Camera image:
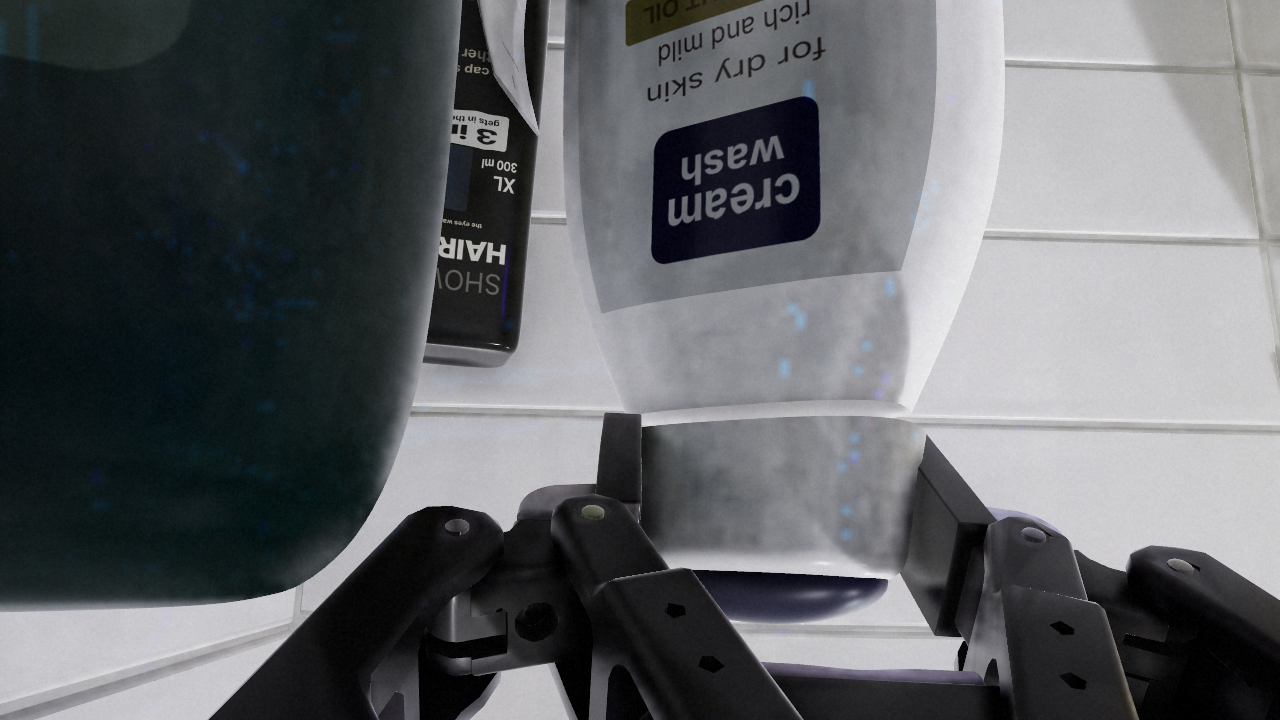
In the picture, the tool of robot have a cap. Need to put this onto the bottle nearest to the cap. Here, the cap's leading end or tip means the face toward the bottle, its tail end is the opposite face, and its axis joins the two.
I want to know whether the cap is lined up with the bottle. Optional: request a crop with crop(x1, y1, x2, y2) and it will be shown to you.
crop(450, 10, 1160, 720)
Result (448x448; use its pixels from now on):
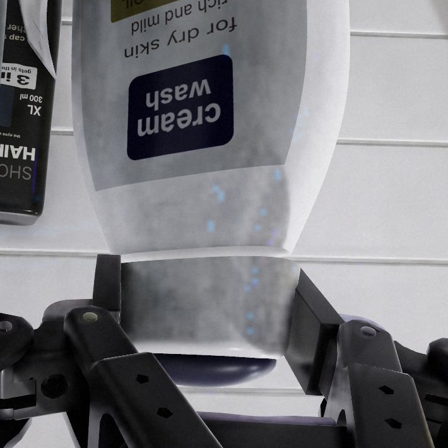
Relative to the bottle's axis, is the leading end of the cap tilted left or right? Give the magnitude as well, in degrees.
Right, 1°
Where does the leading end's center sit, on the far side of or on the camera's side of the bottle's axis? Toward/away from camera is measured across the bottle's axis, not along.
Camera's side
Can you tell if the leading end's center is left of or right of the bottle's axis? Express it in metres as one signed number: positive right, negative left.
0.000
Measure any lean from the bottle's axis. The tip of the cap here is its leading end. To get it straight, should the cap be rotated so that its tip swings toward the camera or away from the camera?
Toward the camera
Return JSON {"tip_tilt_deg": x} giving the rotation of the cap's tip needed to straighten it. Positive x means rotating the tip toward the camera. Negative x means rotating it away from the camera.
{"tip_tilt_deg": 3}
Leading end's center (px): (197, 268)
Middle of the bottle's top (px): (197, 256)
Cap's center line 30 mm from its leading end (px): (196, 370)
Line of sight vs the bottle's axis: 82°
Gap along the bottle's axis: 0.006 m
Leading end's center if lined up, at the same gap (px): (197, 274)
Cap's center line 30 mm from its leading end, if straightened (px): (199, 370)
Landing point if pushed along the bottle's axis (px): (197, 249)
